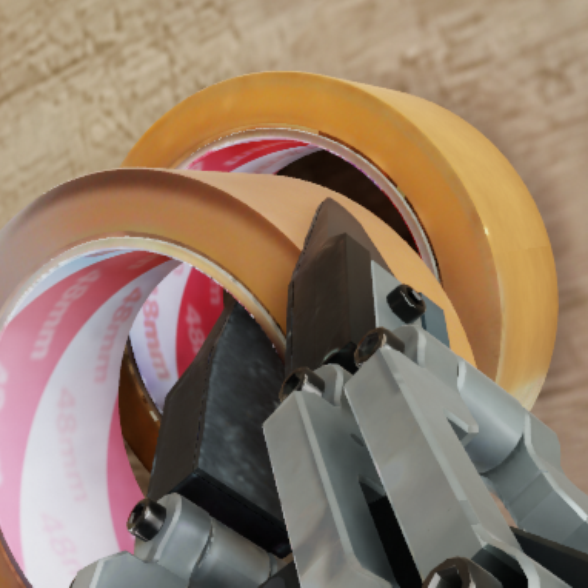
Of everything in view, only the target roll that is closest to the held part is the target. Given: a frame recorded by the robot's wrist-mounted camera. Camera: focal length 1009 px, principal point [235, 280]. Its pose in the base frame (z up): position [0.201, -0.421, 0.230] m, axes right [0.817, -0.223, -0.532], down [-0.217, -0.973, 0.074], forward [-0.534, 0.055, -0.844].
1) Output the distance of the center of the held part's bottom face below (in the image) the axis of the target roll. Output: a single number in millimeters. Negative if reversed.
+20.6
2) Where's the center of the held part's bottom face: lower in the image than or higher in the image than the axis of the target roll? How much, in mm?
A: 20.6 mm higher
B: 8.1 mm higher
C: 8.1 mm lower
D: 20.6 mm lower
D
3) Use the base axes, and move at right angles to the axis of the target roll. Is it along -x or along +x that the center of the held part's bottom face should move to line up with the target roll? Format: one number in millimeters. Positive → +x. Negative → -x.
+6.4
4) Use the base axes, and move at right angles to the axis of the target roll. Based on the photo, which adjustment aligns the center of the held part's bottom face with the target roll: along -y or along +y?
+y
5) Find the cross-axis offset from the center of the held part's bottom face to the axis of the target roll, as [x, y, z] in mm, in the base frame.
[6.4, 21.0, 0.0]
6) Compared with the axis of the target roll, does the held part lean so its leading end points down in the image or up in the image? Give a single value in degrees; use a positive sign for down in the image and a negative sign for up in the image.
+1
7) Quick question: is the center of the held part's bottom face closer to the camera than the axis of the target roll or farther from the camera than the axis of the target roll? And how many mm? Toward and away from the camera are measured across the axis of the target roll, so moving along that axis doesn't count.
7.6 mm farther
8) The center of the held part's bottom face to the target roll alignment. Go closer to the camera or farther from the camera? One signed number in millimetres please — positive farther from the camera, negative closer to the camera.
-7.6
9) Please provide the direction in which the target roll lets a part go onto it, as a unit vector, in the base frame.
[0.00, 0.00, -1.00]
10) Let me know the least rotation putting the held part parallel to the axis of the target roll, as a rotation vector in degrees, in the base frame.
[1, 1, 0]
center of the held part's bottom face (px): [253, 415]
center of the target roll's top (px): [265, 313]
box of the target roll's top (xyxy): [82, 70, 501, 548]
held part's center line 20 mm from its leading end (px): [201, 432]
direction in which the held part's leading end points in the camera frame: [0.54, -0.06, 0.84]
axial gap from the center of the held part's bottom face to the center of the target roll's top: 3.8 mm
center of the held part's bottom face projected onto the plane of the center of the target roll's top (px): [262, 412]
